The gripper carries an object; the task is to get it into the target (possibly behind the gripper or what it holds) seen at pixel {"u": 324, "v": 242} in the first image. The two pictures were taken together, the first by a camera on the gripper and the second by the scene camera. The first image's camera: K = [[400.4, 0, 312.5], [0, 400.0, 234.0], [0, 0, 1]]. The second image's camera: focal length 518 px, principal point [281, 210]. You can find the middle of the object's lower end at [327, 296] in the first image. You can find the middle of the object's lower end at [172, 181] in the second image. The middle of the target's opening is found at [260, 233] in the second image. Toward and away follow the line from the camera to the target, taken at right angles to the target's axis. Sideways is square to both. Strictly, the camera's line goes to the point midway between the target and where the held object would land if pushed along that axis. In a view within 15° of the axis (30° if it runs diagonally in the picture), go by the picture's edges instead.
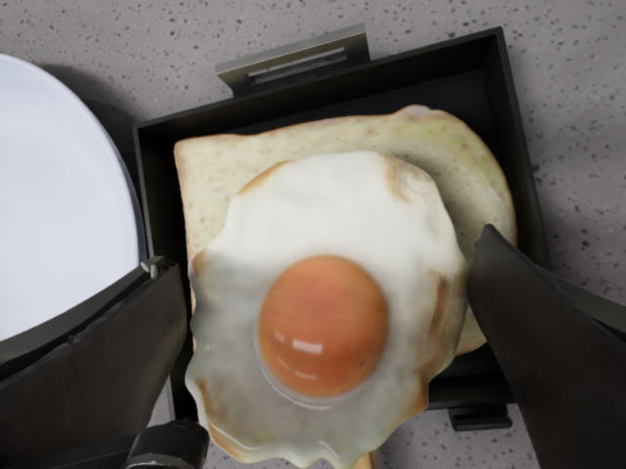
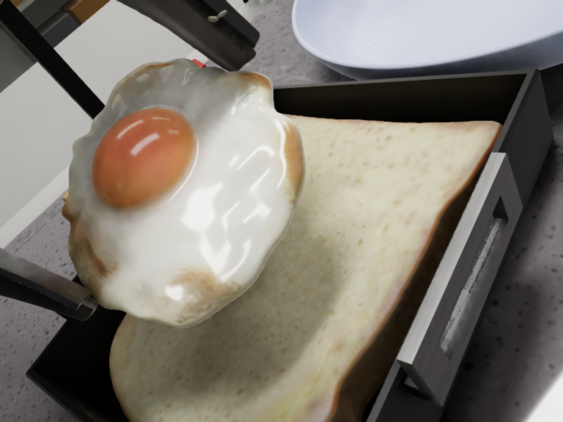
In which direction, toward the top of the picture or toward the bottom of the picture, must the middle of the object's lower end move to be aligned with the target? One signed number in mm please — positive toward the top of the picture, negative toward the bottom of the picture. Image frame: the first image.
18.2

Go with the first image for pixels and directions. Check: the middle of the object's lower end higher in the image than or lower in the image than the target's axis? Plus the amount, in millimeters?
Lower, 18.2 mm

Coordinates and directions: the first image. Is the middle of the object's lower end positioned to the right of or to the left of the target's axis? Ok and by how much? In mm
Right, 6.2 mm

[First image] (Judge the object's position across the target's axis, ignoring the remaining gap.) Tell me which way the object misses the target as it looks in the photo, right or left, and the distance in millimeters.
Right, 6.2 millimeters

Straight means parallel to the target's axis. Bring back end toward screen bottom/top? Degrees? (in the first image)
Toward screen bottom, 12.6°
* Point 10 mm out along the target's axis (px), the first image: [319, 241]
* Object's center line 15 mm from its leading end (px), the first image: [323, 290]
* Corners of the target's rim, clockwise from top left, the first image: [136, 127], [496, 32], [571, 392], [175, 424]
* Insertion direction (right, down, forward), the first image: [0.22, 0.04, 0.97]
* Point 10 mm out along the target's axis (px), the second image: [244, 215]
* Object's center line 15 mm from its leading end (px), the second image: [145, 156]
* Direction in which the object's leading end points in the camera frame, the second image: [0.39, 0.47, 0.79]
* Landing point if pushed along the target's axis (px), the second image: [219, 232]
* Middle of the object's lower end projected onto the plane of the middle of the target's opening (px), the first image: [340, 288]
